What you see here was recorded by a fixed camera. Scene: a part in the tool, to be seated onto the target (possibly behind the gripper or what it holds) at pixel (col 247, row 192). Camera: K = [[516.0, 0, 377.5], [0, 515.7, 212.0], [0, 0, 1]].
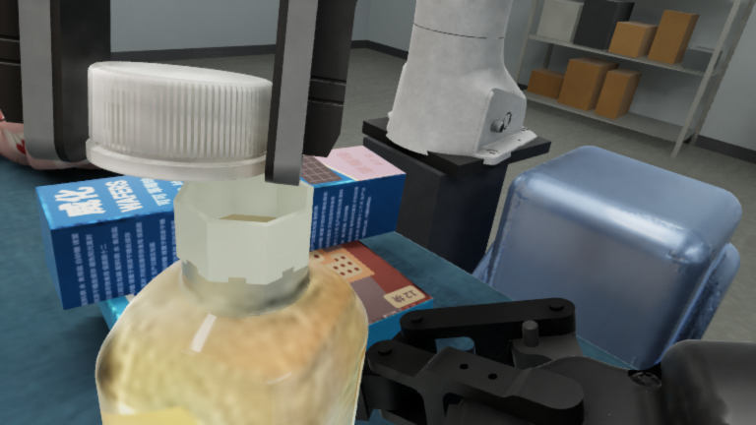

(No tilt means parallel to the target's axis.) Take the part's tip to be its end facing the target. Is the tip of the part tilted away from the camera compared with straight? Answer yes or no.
no

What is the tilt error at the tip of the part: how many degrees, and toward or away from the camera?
9° toward the camera

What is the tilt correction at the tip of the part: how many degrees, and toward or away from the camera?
9° away from the camera

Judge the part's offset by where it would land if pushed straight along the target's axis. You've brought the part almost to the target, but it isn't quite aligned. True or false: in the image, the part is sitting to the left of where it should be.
True

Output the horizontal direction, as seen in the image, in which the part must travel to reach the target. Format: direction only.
right

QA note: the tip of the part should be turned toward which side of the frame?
Right

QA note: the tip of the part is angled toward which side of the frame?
Left

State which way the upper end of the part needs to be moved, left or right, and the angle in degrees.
Left, 3 degrees
